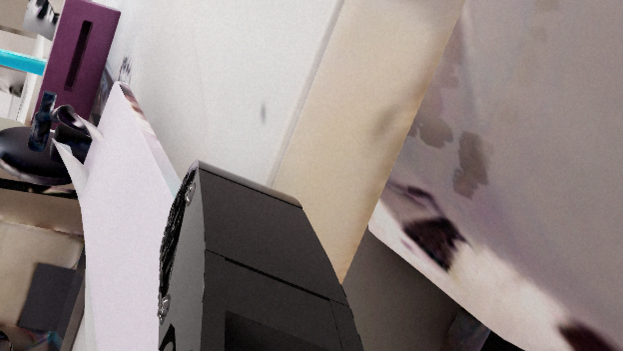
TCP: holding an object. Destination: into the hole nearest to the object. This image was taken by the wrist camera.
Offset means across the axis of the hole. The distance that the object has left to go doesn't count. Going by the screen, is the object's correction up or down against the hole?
The correction is up on the screen.
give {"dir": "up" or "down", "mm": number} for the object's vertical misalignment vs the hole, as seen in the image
{"dir": "down", "mm": 11.2}
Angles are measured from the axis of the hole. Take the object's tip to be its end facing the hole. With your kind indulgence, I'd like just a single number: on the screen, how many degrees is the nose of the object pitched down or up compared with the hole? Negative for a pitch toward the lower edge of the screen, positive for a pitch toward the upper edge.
+2°
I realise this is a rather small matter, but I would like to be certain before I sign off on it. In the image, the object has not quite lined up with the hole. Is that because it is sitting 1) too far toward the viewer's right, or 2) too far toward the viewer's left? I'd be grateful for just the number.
1
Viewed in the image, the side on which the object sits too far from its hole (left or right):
Right
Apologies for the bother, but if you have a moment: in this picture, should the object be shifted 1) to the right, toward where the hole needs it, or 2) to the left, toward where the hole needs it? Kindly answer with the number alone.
2
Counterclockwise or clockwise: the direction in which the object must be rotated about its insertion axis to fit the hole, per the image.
counterclockwise
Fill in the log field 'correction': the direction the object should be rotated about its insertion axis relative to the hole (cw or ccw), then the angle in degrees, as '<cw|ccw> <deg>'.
ccw 2
